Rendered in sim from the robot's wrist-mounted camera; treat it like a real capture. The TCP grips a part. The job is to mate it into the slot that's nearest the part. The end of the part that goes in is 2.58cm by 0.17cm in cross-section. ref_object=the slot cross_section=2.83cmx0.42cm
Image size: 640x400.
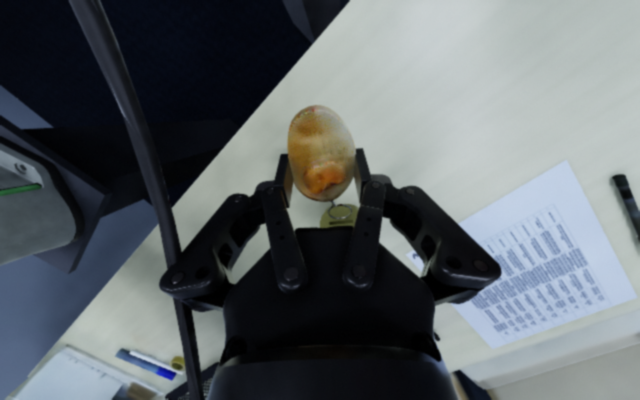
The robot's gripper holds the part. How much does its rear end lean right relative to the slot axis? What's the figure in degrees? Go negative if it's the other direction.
+1
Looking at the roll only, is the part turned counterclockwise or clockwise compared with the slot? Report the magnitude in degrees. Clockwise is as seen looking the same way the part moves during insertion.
counterclockwise, 1°
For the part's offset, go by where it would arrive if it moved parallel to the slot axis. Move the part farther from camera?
Yes
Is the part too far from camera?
No
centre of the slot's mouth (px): (341,222)
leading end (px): (340,218)
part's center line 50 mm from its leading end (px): (336,188)
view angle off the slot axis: 32°
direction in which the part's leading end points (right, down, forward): [0.15, 0.62, 0.77]
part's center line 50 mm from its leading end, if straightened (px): (335,188)
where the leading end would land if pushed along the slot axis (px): (341,224)
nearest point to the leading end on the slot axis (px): (340,216)
